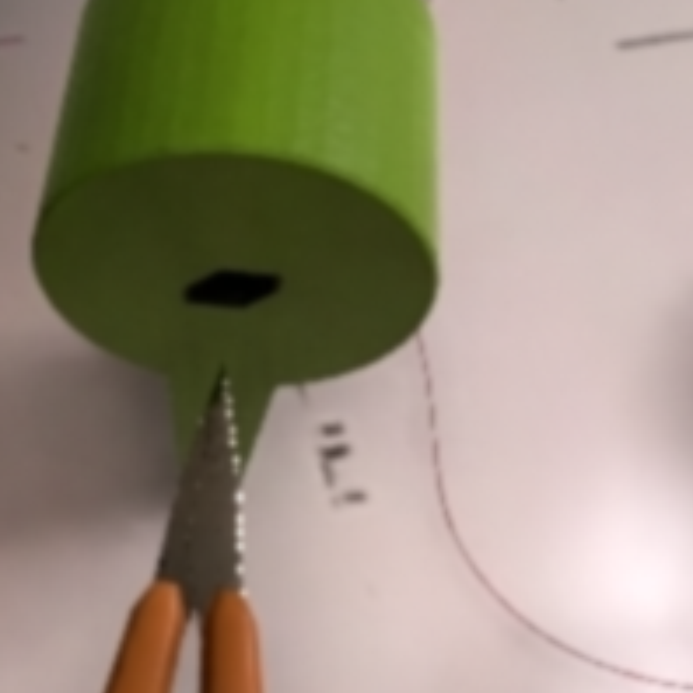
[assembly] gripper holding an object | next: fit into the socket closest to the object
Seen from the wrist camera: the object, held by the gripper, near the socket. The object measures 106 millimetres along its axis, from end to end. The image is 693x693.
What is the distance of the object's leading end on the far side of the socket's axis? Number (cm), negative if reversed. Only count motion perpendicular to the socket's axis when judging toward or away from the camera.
0.81
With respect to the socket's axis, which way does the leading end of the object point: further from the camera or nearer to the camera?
nearer
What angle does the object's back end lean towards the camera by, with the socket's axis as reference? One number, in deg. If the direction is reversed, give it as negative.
-6
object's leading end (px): (222, 363)
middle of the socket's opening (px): (231, 289)
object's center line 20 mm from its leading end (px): (204, 531)
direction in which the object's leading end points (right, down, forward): [0.12, -0.93, 0.35]
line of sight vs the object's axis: 66 degrees
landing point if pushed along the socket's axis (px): (226, 328)
